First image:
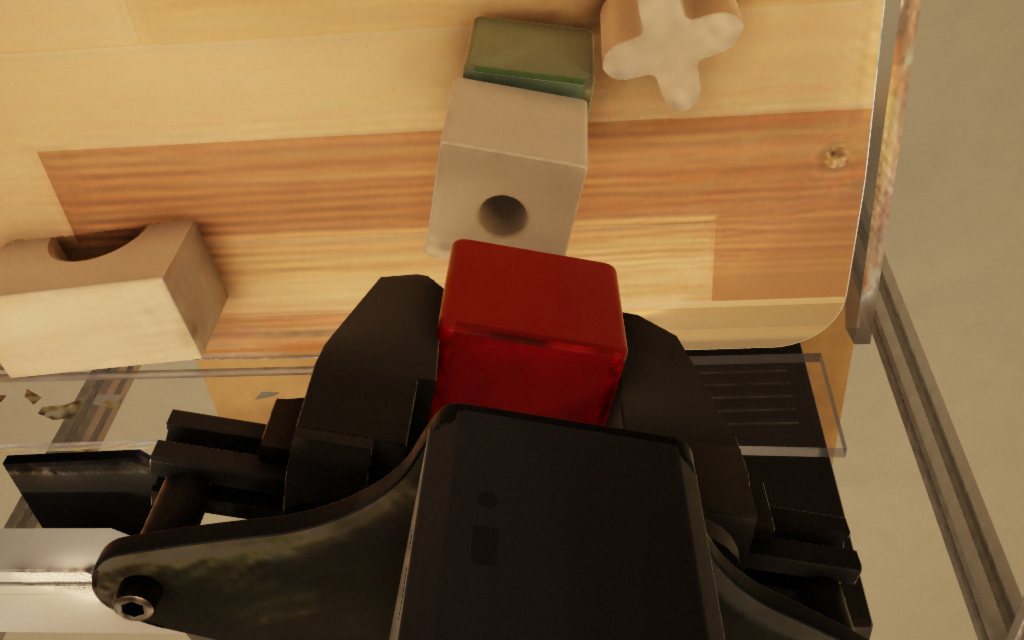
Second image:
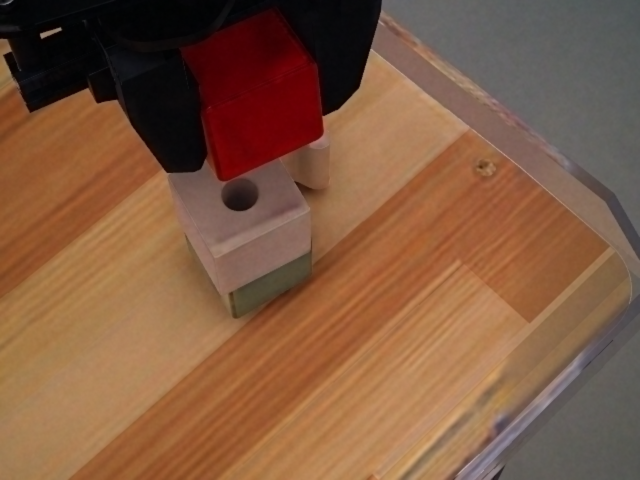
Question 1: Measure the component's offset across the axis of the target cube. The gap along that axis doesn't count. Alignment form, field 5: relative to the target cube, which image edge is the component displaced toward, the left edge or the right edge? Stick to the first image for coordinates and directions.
Right edge

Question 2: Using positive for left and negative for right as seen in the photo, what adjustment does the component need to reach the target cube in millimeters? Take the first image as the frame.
+5.2 mm

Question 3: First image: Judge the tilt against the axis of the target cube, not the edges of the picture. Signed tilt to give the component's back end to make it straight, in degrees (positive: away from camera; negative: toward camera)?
+8°
